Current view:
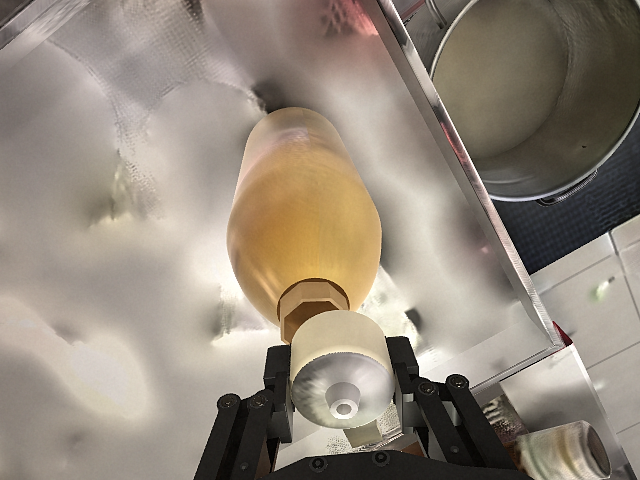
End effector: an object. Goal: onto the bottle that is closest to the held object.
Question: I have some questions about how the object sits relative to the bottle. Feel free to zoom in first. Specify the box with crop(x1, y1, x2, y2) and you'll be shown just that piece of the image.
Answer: crop(220, 250, 450, 480)
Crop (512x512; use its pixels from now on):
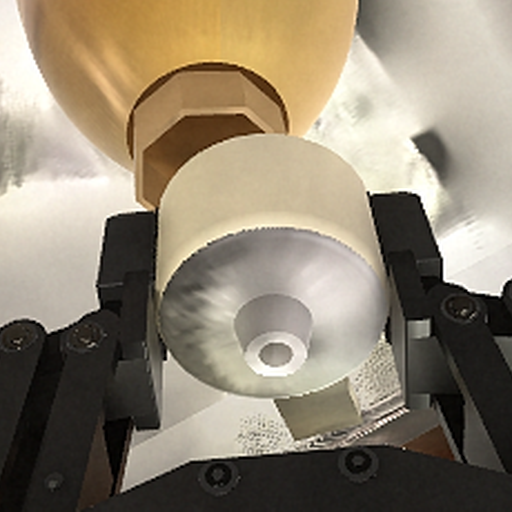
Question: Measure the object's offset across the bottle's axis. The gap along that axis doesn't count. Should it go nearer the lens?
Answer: No
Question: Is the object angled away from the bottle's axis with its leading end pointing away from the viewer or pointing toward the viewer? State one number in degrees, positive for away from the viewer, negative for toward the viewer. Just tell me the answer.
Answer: 1
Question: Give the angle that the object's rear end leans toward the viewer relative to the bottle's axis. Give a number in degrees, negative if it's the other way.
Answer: 1
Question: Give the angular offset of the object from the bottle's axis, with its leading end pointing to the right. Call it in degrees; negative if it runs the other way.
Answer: 5
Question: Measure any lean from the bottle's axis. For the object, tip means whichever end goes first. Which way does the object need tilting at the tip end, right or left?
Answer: Left
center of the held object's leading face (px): (264, 218)
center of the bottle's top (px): (212, 172)
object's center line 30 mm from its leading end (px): (274, 349)
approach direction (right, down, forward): [-0.10, -0.43, 0.90]
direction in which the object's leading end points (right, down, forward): [-0.01, -0.43, 0.90]
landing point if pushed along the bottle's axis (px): (251, 154)
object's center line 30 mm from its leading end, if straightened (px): (292, 349)
